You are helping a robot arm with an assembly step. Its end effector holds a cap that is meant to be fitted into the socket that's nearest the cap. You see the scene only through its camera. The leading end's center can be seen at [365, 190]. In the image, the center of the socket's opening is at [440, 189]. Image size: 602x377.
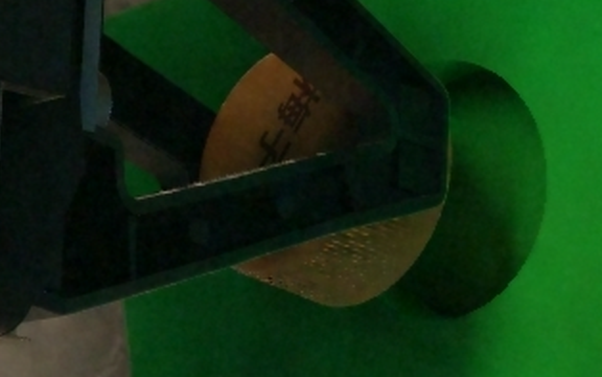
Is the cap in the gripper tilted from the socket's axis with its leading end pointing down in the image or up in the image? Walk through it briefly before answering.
Leading end at [365, 190]
10 mm back along its center line: [305, 165]
If it were straight, that would be at [313, 181]
The difference has a component of 14.7 px up in the image
At about 8.27 px/mm, that's 14.7 / 8.27 = 1.8 mm
Its tail end leans asin(1.8 / 10) = 10° that way, so its leading end points down in the image
Final answer: down
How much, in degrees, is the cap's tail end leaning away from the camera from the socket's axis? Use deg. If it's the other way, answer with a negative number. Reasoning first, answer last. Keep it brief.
If it were straight, the cap would be seen about 39° from end-on
It's seen about 50° from end-on
Its tail end leans 50 - 39 = 11° farther from the camera, so its leading end points closer to the camera
Final answer: 11
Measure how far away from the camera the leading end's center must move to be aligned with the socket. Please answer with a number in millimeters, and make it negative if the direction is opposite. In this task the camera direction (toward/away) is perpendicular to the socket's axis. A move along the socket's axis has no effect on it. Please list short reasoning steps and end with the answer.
Leading end at [365, 190], socket at [440, 189]
Gap along the axis ≈ 5.2 mm
Pushed straight in, it lands at [391, 194]
Its miss has a component of 47.2 px farther from the camera
Scale that way ≈ 6.34 px/mm
Offset = 47.2 / 6.34 = 7.4 mm
Final answer: -7.4
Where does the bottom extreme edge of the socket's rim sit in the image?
[419, 318]
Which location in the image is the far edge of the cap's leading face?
[288, 181]
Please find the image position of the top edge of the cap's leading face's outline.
[400, 74]
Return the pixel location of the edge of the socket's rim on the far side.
[340, 173]
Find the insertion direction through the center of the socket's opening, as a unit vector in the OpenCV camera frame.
[0.56, 0.08, 0.83]
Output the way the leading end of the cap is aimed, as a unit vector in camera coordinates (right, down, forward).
[0.66, 0.27, 0.70]
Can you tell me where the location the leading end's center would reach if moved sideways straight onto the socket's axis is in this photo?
[413, 185]
